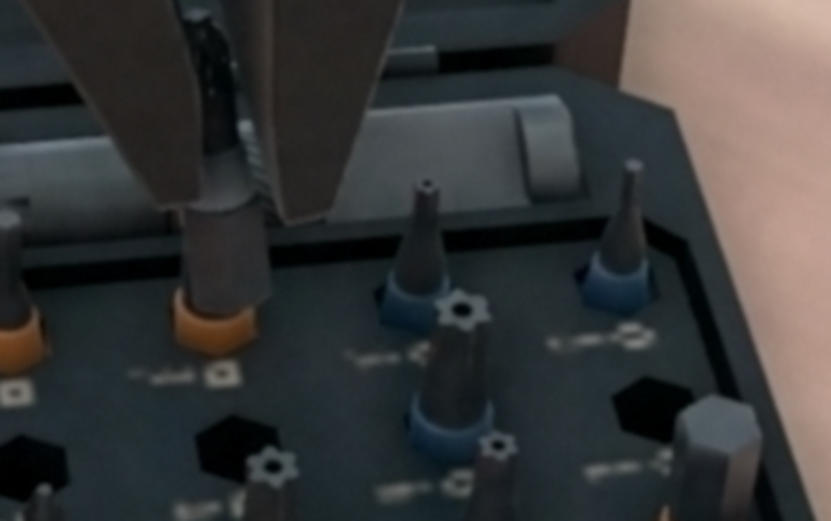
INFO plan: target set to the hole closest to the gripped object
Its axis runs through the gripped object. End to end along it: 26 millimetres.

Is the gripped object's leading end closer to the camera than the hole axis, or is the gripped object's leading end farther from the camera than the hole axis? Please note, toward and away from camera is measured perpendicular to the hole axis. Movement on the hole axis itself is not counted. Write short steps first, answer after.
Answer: Lower end at (231,295), hole at (239,449)
Gap along the axis ≈ 15.2 mm
Pushed straight in, it lands at (227,422)
Its miss has a component of 26.3 px farther from the camera
Scale that way ≈ 8.77 px/mm
Offset = 26.3 / 8.77 = 3.0 mm
Answer: farther
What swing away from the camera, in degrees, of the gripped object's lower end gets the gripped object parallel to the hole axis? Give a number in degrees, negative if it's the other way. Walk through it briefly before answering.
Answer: Lower end at (231,295)
20 mm back along its center line: (203,78)
If it were straight, that would be at (237,112)
The difference has a component of 40.6 px farther from the camera
At about 8.64 px/mm, that's 40.6 / 8.64 = 4.7 mm
Its top leans asin(4.7 / 20) = 14° that way, so its lower end points closer to the camera
Answer: 14
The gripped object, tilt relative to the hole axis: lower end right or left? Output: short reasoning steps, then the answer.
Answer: Lower end at (231,295)
20 mm back along its center line: (203,78)
If it were straight, that would be at (237,112)
The difference has a component of 35.4 px left
At about 12.86 px/mm, that's 35.4 / 12.86 = 2.8 mm
Its top leans asin(2.8 / 20) = 8° that way, so its lower end points right
Answer: right
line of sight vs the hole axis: 42°
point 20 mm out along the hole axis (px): (246,279)
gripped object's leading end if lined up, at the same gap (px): (244,322)
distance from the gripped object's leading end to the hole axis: 3.2 mm
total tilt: 16°
